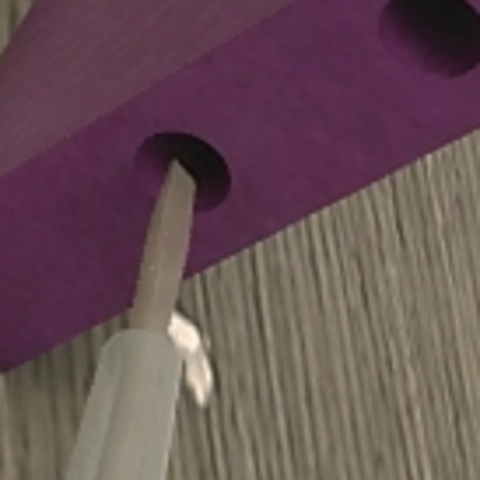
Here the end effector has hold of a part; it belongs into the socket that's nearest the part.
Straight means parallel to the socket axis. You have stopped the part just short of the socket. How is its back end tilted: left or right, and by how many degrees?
Right, 9°

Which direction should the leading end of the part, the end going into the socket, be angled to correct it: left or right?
right

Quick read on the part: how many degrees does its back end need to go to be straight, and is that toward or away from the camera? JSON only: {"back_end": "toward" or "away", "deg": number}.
{"back_end": "away", "deg": 5}

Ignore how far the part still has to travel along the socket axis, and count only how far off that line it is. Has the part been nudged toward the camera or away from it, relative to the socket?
Toward it

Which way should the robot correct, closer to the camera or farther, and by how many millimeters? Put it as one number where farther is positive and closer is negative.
+2.0 mm
